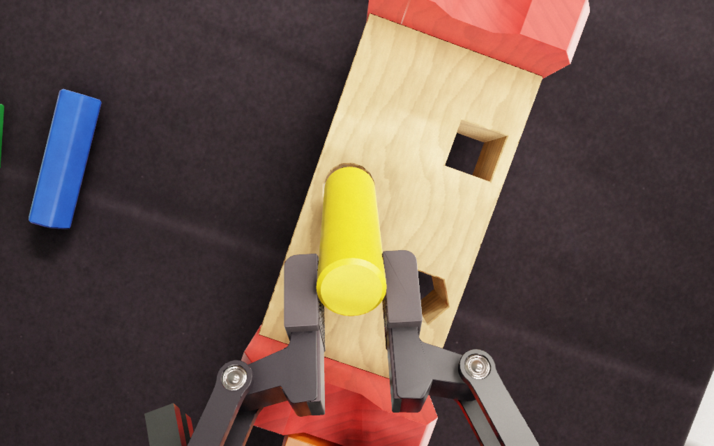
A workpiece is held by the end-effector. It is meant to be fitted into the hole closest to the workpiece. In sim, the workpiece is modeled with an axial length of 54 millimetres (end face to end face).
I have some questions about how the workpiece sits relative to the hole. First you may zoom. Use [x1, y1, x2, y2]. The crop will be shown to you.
[220, 90, 430, 300]
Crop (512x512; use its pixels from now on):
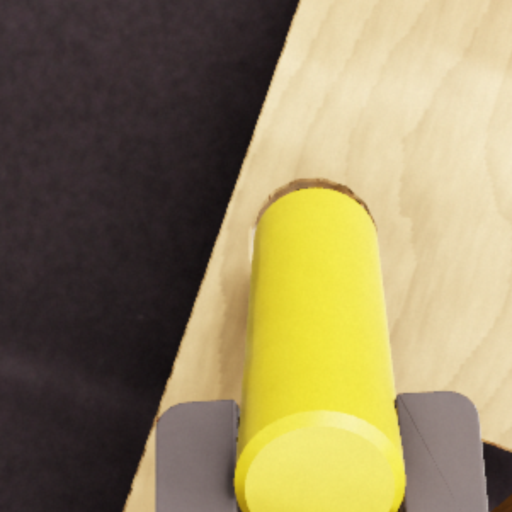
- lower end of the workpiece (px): (315, 242)
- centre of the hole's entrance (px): (313, 243)
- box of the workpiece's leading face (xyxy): [254, 185, 377, 297]
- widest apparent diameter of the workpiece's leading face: 124 px
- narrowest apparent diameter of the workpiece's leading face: 112 px
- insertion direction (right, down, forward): [-0.02, -0.07, 1.00]
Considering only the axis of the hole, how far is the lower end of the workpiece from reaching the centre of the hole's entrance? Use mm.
Hard to tell from nearly end-on: roughly 0 to 17 mm. A look from the side would help.
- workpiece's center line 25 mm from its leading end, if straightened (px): (316, 245)
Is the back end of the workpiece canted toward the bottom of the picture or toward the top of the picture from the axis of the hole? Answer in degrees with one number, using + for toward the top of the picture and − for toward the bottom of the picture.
-24
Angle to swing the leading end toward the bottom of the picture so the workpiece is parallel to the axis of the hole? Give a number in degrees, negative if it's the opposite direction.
+24
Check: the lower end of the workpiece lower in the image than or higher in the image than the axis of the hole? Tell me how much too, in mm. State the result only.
higher, 0.1 mm
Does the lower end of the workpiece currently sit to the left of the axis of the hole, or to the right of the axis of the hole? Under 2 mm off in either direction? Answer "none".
none
